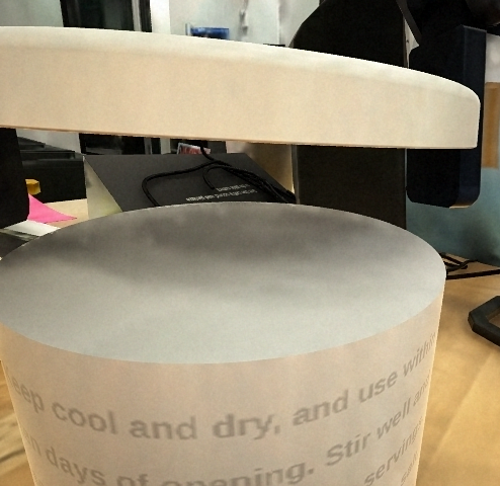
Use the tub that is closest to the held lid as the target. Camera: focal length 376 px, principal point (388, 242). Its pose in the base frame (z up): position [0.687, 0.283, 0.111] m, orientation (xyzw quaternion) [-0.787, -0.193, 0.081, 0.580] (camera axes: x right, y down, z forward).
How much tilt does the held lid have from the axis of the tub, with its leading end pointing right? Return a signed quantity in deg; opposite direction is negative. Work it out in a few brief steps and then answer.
Leading end at (263, 134)
10 mm back along its center line: (261, 77)
If it were straight, that would be at (263, 77)
The difference has a component of 1.5 px left
At about 5.84 px/mm, that's 1.5 / 5.84 = 0.3 mm
Its tail end leans asin(0.3 / 10) = 2° that way, so its leading end points right
So: 2
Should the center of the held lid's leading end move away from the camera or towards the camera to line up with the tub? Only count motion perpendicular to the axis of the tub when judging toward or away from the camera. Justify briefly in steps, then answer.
Leading end at (263, 134), tub at (256, 245)
Gap along the axis ≈ 20.5 mm
Pushed straight on, it lands at (264, 237)
Its miss has a component of 8.0 px away from the camera
Scale that way ≈ 1.61 px/mm
Offset = 8.0 / 1.61 = 5.0 mm
So: towards
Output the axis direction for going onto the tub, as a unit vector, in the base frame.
[0.00, 0.00, -1.00]
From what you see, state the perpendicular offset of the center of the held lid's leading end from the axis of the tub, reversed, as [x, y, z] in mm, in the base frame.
[2.2, -4.6, 0.0]
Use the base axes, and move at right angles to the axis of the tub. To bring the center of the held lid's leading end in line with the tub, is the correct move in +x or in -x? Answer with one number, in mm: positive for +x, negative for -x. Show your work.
Move right ≈ -1.4 mm, along [0.75, 0.66, 0.00]
Move away from the camera ≈ -4.9 mm, along [-0.66, 0.75, 0.00]
x: -1.4 × 0.75 + -4.9 × -0.66 = 2.2 mm
So: 2.2
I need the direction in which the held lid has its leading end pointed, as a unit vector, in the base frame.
[0.05, -0.02, -1.00]
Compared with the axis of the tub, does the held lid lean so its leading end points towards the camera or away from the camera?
towards
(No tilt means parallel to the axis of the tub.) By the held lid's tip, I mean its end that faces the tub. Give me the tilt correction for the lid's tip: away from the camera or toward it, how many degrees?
Away from the camera, 2°
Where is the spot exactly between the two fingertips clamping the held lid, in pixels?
(270, 260)
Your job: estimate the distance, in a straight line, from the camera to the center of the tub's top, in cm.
7.7 cm
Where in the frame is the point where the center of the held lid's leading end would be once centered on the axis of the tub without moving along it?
(255, 135)
